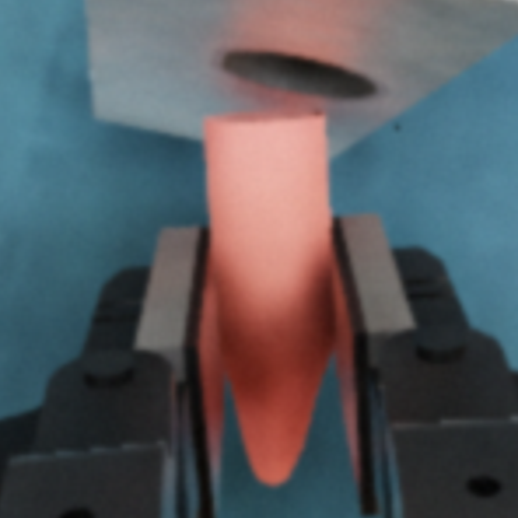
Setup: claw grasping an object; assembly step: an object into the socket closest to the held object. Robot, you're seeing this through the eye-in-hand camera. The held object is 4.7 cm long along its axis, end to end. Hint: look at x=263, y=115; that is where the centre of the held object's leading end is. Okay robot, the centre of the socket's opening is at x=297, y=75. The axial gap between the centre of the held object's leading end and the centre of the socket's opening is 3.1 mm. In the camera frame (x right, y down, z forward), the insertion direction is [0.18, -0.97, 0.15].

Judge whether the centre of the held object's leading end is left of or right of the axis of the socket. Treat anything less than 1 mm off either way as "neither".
left
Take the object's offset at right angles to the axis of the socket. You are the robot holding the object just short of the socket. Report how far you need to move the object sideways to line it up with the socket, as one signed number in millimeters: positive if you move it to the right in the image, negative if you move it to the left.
+3.2 mm
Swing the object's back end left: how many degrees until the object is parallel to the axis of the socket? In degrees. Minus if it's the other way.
13.5
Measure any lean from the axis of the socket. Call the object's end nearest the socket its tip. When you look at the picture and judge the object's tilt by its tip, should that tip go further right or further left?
The tip should go further right.
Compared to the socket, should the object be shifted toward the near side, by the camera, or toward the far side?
Toward the near side, 12.8 mm.
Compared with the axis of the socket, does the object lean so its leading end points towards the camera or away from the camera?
towards
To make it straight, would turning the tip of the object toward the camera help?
No
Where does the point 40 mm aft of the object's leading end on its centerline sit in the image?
x=278, y=422
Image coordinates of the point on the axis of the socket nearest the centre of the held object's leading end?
x=293, y=101
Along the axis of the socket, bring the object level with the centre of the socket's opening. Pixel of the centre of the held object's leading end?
x=267, y=92
